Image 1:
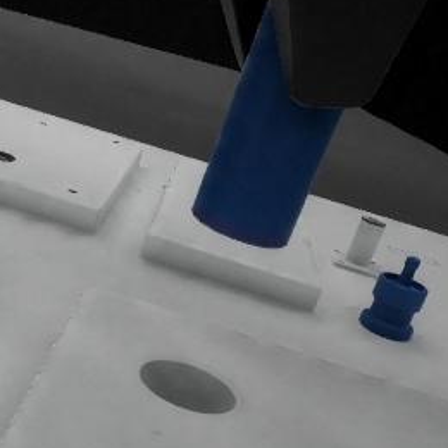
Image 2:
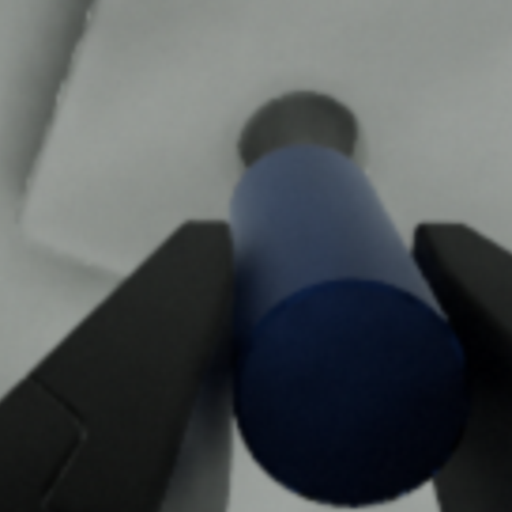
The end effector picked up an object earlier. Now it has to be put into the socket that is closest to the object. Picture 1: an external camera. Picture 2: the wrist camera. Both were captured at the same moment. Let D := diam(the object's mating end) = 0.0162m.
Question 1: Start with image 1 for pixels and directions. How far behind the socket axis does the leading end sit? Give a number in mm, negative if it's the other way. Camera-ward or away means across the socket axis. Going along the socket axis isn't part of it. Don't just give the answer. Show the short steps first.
Image 1: leading end at (238, 228), socket at (187, 385)
Image 2: leading end at (303, 218), socket at (302, 156)
Let g be the gap along the axis, d the offset away from image 1's camera, and s the offset to the right in image 1
s ≈ -0.9 mm
In image 1 it looks 26.1 mm out along the axis: 0.9 g + 0.43 d = 26.1
In image 2 it looks 6.3 mm out along the axis: 0.23 g - 0.65 d - 0.72 s = 6.3
Solving: g = 28.4 mm, d = 1.3 mm
Answer: 1.3
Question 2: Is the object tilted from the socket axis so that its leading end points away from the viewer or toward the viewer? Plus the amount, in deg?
1° toward
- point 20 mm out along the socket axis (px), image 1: (226, 279)
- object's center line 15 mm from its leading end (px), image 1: (273, 140)
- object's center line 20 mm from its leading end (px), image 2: (317, 269)
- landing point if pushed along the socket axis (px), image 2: (289, 158)
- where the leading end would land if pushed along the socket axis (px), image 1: (183, 380)
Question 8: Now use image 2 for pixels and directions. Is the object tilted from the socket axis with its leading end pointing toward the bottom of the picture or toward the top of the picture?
down
